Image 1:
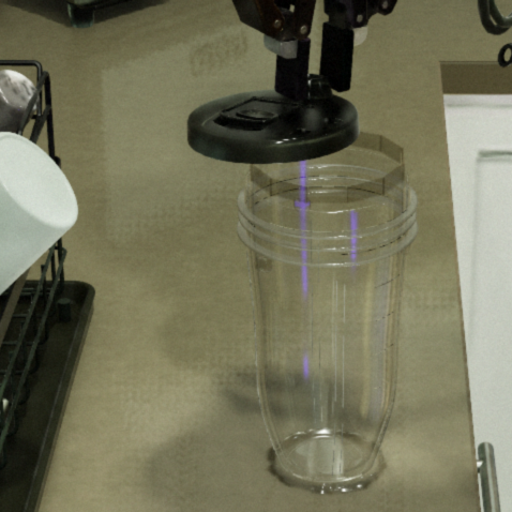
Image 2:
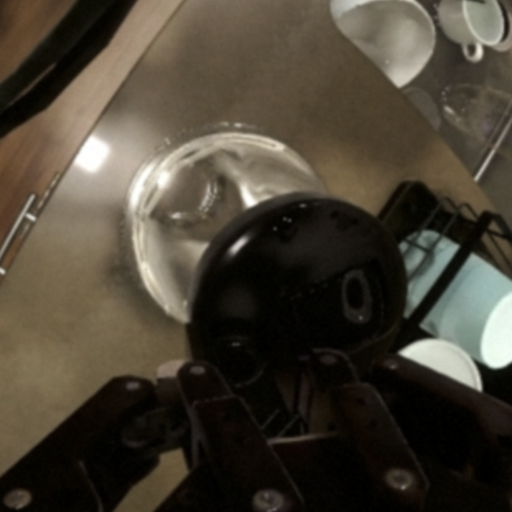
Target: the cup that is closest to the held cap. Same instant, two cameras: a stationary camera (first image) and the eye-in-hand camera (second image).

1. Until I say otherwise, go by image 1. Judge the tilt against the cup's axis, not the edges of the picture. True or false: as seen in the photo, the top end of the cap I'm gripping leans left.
True
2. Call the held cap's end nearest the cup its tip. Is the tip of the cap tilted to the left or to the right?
The tip is tilted to the right.
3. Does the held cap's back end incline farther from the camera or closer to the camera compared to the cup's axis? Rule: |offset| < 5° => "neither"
neither
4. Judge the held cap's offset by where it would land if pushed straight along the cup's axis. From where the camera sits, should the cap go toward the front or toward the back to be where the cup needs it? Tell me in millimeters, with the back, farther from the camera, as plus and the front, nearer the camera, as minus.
-6.9 mm
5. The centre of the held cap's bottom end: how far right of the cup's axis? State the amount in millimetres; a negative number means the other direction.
-30.3
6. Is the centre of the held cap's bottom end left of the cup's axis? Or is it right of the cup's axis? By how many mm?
30.3 mm left
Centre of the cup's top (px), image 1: [327, 156]
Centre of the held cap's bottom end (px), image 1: [273, 135]
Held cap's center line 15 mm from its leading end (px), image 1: [272, 110]
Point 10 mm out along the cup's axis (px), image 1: [327, 139]
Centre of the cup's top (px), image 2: [247, 247]
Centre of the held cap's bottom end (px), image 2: [298, 303]
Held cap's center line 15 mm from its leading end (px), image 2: [311, 320]
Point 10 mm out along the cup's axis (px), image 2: [254, 253]
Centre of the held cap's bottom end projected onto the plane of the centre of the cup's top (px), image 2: [290, 295]
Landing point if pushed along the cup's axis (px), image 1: [273, 152]
